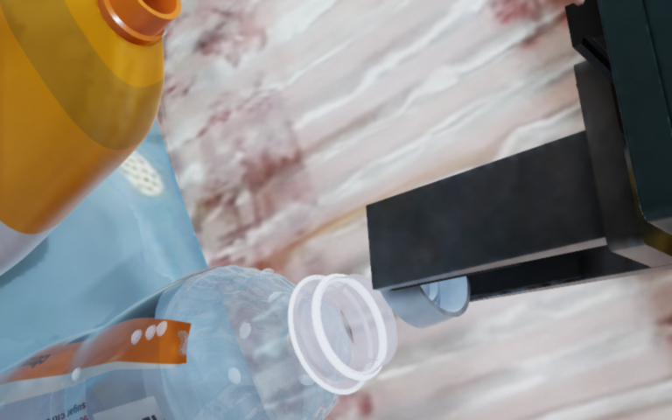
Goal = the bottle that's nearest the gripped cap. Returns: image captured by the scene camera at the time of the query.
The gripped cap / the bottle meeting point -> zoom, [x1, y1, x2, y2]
[260, 150, 530, 420]
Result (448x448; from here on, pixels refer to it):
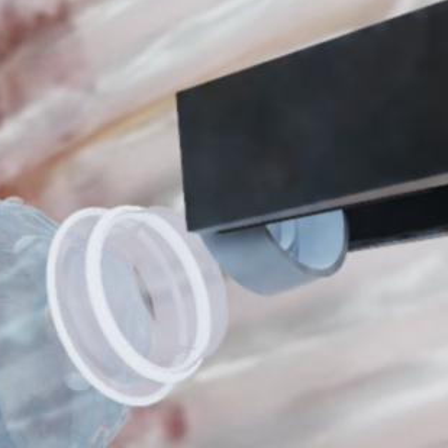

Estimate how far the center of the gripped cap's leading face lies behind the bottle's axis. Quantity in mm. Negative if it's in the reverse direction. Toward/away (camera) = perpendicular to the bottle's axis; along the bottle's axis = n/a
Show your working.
Leading end at (239, 208), bottle at (178, 280)
Gap along the axis ≈ 17.4 mm
Pushed straight on, it lands at (167, 238)
Its miss has a component of 5.6 px away from the viewer
Scale that way ≈ 2.97 px/mm
Offset = 5.6 / 2.97 = 1.9 mm
So: 1.9

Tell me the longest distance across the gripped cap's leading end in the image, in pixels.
187

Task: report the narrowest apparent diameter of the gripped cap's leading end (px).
95

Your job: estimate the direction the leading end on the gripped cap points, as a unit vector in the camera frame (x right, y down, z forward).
[-0.73, 0.40, 0.55]

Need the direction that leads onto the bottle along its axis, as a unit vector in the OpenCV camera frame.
[-0.74, 0.39, 0.55]
